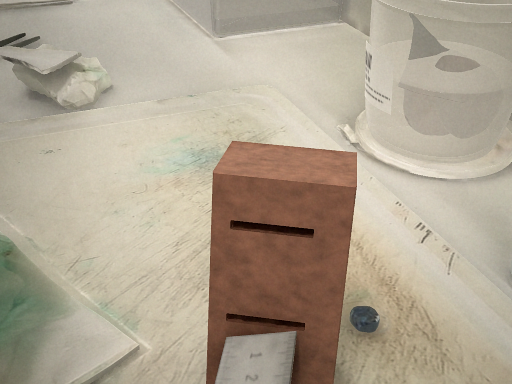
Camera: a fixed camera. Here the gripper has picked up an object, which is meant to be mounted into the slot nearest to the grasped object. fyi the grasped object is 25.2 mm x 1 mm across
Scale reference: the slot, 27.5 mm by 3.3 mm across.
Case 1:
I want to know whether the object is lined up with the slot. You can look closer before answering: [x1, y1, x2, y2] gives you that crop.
[200, 234, 350, 384]
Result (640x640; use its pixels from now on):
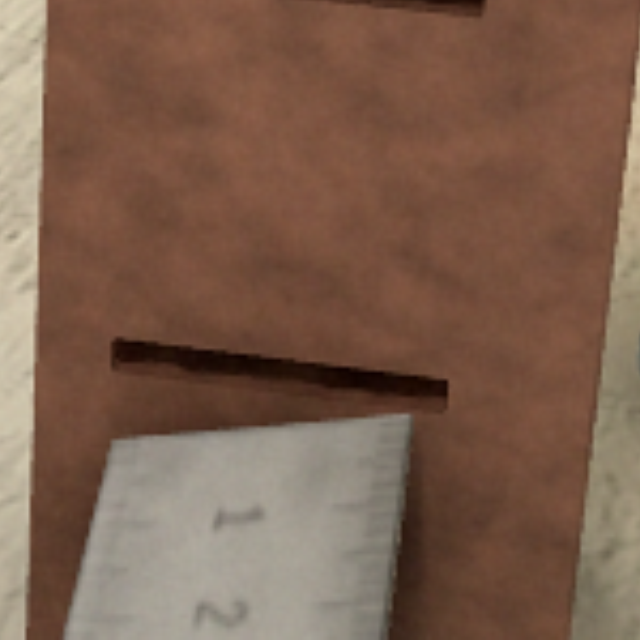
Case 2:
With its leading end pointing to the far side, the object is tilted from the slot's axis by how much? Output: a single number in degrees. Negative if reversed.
-10
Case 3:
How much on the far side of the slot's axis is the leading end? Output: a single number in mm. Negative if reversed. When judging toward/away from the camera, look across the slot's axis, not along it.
4.3
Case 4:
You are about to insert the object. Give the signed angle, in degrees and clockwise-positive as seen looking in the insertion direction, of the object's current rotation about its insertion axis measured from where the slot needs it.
-15°
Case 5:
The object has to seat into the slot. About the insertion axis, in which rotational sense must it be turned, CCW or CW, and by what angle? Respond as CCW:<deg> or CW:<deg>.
CW:15
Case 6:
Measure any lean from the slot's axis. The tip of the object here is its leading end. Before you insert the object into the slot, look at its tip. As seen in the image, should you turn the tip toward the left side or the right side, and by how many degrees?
The right side, 2 degrees
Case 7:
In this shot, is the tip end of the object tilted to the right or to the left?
It's tilted to the left.
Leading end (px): (261, 430)
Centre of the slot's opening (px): (278, 376)
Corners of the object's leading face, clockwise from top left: (113, 438), (409, 412), (412, 422), (116, 447)
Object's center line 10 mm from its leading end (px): (244, 519)
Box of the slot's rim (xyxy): [111, 337, 449, 414]
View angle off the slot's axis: 33°
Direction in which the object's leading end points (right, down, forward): [0.14, -0.51, 0.85]
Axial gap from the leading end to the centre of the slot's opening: 1.7 mm
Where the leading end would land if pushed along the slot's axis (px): (263, 418)
